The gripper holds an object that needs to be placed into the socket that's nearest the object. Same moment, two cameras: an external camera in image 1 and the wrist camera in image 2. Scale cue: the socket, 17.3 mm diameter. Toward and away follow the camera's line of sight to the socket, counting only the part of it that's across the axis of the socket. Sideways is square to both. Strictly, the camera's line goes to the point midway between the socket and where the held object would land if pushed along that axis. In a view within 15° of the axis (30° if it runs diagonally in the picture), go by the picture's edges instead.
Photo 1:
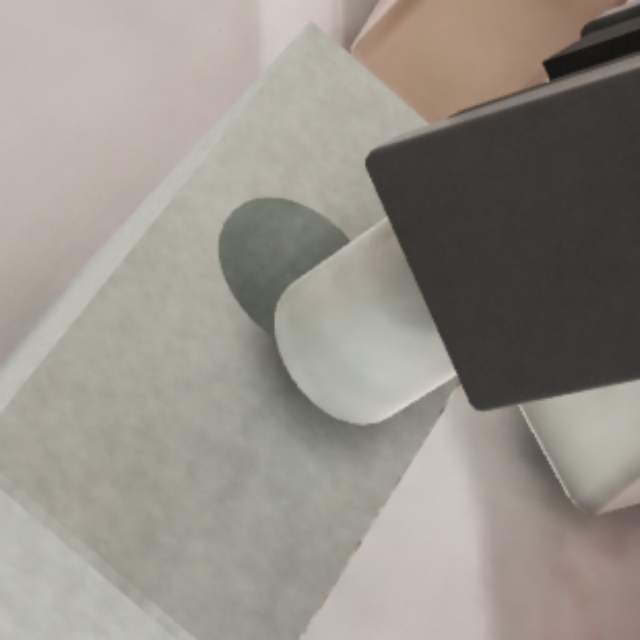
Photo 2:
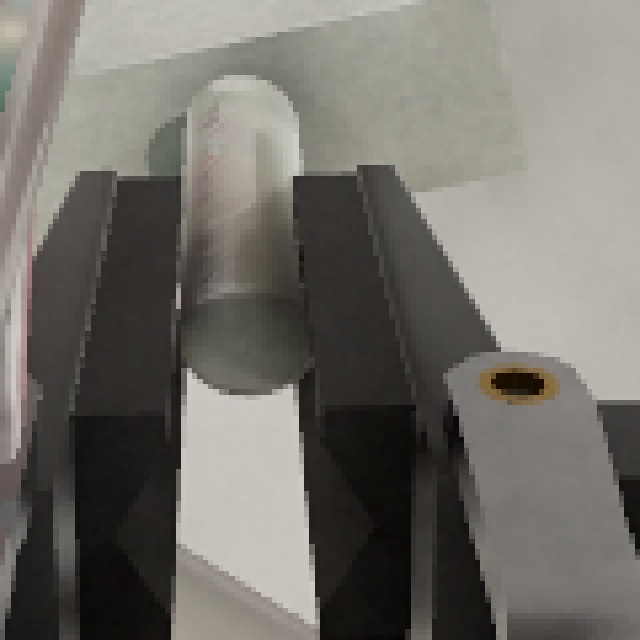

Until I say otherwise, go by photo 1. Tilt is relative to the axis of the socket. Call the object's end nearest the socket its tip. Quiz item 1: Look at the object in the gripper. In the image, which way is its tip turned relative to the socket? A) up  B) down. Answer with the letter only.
A
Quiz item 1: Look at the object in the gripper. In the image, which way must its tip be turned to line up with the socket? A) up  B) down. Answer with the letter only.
B
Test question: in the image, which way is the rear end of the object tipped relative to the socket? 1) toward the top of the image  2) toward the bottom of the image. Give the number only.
2
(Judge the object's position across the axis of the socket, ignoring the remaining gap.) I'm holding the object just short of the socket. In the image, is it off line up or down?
down
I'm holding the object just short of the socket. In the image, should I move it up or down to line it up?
up
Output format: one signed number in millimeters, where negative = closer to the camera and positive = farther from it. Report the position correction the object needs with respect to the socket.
5.5
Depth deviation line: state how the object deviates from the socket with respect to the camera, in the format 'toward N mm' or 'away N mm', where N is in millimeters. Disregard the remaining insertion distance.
toward 5.5 mm
